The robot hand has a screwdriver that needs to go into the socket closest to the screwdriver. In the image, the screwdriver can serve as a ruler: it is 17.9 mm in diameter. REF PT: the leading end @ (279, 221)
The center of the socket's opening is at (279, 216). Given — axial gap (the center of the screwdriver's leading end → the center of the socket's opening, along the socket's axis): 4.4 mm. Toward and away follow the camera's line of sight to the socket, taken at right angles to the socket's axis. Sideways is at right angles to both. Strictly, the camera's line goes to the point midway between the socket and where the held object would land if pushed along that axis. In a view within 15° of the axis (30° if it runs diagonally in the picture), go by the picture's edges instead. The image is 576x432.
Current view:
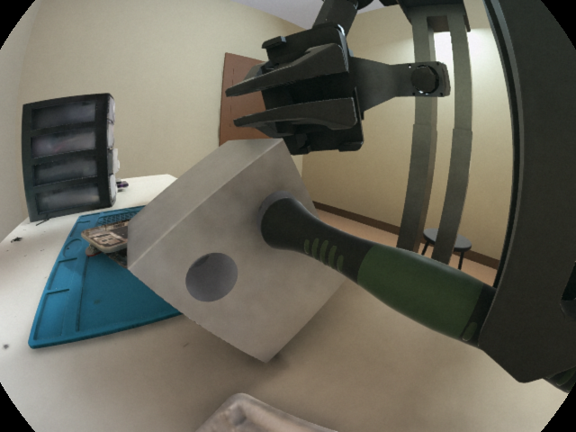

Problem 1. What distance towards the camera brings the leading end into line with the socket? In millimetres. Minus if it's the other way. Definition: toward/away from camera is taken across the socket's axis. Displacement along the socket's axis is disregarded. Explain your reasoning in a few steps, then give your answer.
Leading end at (279, 221), socket at (279, 216)
Gap along the axis ≈ 4.4 mm
Pushed straight in, it lands at (272, 218)
Its miss has a component of 5.4 px nearer to the camera
Scale that way ≈ 2.16 px/mm
Offset = 5.4 / 2.16 = 2.5 mm
So: -2.5
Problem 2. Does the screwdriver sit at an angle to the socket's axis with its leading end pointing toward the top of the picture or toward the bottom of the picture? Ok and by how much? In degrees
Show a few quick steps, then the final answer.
Leading end at (279, 221)
50 mm back along its center line: (418, 287)
If it were straight, that would be at (418, 287)
The difference has a component of 0.2 px toward the bottom of the picture
At about 4.75 px/mm, that's 0.2 / 4.75 = 0.0 mm
Its back end leans asin(0.0 / 50) = 0° that way
So: 0°
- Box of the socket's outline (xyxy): [256, 190, 299, 241]
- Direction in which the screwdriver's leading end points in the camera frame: [-0.61, -0.26, 0.75]
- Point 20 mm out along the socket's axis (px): (317, 233)
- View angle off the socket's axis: 39°
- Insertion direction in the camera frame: [-0.60, -0.26, 0.75]
